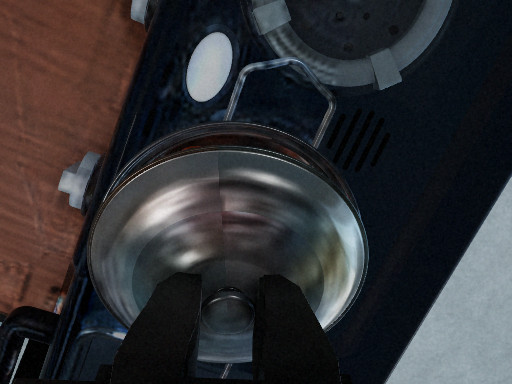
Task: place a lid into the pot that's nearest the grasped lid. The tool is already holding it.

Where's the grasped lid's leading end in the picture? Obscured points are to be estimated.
(229, 266)

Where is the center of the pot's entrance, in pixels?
(230, 253)

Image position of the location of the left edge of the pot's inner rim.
(98, 258)

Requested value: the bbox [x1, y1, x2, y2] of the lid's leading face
[89, 142, 365, 357]

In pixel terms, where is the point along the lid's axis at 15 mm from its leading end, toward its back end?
(228, 297)

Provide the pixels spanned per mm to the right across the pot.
2.7

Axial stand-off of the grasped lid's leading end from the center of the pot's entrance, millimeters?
13.9 mm

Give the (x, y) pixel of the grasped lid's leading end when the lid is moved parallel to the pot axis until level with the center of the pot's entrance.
(228, 248)

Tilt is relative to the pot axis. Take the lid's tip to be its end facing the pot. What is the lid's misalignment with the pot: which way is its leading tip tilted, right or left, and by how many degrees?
Right, 2.0 degrees

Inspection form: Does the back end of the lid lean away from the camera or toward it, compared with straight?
The back end leans 12.5° away from the camera.

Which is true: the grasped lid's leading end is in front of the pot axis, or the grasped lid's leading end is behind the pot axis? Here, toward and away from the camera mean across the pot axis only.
in front

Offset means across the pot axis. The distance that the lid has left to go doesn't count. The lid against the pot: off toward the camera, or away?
toward the camera

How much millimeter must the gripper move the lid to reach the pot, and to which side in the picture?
0.7 mm to the right

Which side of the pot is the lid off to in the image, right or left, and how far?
Left, 0.7 mm
